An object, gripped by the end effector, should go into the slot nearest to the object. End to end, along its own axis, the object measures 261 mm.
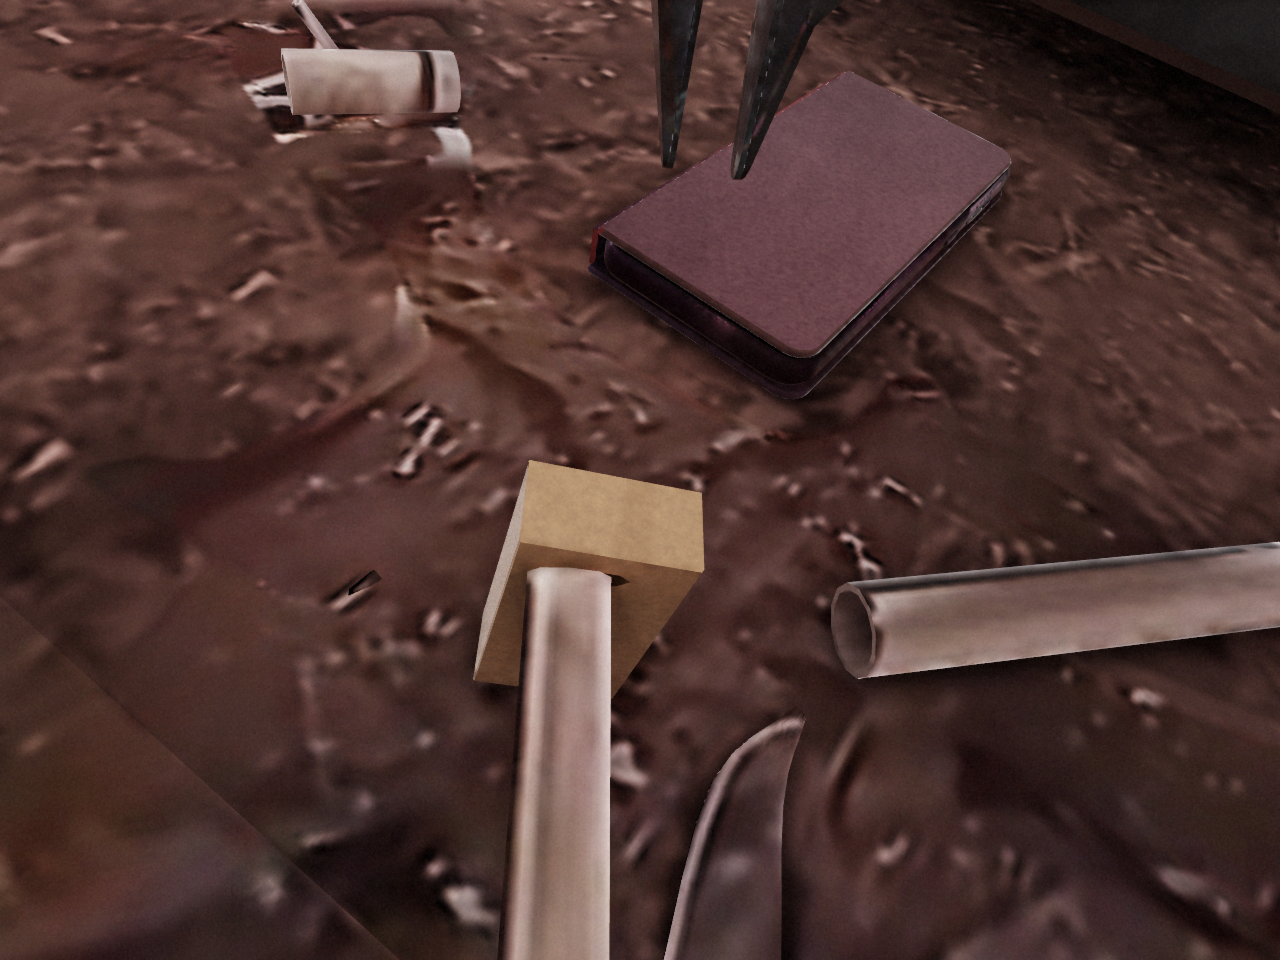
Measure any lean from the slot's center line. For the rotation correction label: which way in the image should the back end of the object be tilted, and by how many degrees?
Left, 2°

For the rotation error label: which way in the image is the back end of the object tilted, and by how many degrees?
Right, 2°

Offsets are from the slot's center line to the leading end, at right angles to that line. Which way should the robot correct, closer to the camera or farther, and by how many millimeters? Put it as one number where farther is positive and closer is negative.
+2.1 mm

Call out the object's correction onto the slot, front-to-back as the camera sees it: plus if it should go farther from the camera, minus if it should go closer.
+2.1 mm

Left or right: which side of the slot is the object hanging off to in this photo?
left

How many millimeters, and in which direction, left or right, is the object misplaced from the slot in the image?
3.0 mm, left
